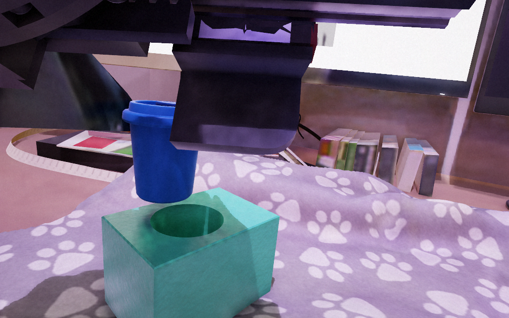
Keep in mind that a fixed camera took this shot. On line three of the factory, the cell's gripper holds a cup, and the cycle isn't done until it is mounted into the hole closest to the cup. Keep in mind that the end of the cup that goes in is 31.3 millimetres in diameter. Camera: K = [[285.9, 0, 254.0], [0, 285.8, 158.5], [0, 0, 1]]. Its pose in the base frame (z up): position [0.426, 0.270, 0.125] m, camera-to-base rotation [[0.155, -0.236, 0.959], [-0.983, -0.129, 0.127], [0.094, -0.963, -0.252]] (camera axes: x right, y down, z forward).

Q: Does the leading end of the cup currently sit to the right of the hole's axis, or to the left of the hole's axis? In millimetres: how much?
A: left, 11 mm

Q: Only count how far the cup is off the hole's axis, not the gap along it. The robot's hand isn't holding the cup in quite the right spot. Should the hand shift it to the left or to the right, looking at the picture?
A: It should shift it to the right.

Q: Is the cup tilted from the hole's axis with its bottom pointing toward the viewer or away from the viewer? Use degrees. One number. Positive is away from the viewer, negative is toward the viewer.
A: -1

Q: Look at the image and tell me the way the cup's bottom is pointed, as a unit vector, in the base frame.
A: [-0.02, 0.00, -1.00]

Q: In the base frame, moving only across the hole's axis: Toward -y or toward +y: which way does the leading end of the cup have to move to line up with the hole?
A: -y

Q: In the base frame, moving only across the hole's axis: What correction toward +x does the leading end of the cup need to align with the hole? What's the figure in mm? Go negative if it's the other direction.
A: -7

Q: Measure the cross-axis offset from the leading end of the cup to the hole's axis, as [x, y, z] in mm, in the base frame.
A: [-6.9, -15.2, 0.0]

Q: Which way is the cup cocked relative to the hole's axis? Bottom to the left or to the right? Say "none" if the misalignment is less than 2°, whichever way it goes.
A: none

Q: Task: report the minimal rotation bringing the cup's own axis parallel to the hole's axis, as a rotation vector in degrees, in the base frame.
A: [0, -1, 0]

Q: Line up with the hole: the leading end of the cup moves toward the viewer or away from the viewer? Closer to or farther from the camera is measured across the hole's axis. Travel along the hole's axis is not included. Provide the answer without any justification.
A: toward

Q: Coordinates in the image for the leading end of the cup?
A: [165, 193]

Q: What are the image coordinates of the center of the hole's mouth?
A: [188, 218]

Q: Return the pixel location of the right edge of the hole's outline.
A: [223, 217]

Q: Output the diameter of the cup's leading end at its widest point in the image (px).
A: 56 px

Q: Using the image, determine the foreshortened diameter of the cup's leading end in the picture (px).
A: 20 px

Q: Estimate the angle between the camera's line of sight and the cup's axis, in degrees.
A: 69°

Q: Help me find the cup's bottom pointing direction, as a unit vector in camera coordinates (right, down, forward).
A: [-0.10, 0.97, 0.24]

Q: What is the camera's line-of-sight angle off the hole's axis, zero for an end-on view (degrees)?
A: 63°

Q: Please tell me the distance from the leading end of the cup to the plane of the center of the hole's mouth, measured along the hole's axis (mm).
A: 8 mm

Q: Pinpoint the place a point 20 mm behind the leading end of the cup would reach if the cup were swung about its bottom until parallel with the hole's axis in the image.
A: [165, 155]

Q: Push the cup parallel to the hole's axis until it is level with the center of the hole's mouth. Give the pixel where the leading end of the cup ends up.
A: [164, 208]
